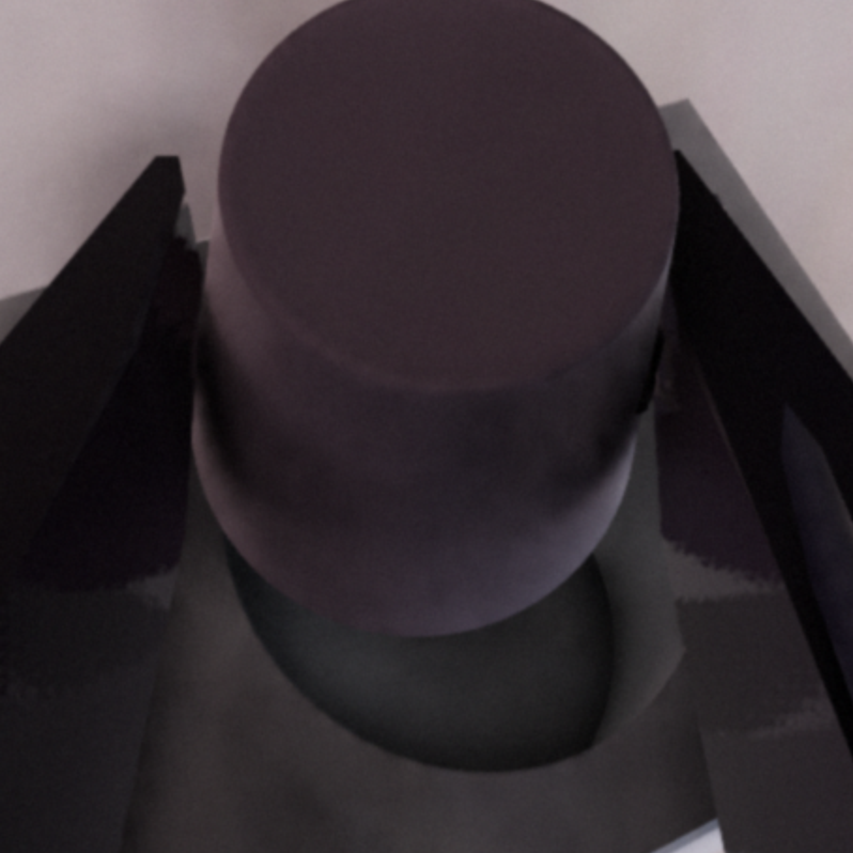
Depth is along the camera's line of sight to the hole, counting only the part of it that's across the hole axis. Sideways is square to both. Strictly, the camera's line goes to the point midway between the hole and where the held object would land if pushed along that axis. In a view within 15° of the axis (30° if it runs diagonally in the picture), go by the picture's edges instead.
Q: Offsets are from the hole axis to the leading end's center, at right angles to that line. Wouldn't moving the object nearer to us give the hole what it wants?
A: Yes
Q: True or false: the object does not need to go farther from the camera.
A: True
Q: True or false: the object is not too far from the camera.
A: False
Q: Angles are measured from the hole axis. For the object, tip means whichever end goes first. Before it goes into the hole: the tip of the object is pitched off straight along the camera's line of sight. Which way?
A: Away from the lens
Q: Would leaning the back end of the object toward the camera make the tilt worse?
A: Yes
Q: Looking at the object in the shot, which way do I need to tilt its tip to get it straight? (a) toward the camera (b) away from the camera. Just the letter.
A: a
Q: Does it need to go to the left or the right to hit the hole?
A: right
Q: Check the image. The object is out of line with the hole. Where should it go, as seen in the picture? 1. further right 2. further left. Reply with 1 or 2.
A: 1
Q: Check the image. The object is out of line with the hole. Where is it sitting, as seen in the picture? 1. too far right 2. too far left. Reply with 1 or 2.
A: 2
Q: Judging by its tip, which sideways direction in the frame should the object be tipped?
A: Left
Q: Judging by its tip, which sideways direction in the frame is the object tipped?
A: Right
